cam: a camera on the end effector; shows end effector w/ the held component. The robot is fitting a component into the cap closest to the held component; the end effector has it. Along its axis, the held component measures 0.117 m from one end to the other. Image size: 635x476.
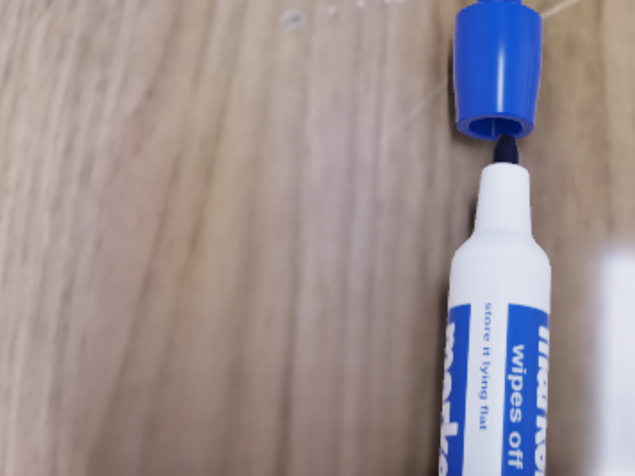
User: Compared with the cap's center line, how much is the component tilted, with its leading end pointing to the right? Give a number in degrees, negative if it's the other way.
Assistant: 1.4
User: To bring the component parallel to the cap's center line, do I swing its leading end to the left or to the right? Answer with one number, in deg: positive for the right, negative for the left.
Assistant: -1.4
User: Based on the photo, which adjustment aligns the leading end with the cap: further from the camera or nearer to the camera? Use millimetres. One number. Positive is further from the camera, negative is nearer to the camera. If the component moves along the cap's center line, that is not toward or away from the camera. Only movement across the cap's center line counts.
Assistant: 3.5
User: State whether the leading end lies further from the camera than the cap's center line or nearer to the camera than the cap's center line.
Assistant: Nearer
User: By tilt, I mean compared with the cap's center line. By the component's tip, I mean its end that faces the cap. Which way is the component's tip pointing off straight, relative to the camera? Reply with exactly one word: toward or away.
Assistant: away
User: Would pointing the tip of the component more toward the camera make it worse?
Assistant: No
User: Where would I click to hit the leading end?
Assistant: x=504, y=131
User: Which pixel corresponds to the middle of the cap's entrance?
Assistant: x=495, y=128
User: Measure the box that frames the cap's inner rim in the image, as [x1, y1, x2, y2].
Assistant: [468, 118, 522, 137]
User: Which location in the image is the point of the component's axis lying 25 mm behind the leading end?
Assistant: x=498, y=255
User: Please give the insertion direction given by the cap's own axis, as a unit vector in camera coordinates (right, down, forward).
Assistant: [0.01, -0.98, 0.22]
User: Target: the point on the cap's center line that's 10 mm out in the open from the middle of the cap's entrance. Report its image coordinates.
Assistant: x=494, y=176
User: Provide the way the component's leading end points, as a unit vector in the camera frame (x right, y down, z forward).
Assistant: [0.03, -0.96, 0.29]
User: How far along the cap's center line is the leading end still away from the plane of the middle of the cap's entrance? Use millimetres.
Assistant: 1.9 mm
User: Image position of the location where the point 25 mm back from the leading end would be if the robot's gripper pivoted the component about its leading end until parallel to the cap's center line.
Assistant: x=501, y=258
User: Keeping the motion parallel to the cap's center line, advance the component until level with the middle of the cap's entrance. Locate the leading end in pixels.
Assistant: x=504, y=121
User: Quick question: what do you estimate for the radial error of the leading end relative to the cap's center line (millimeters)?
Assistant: 3.9
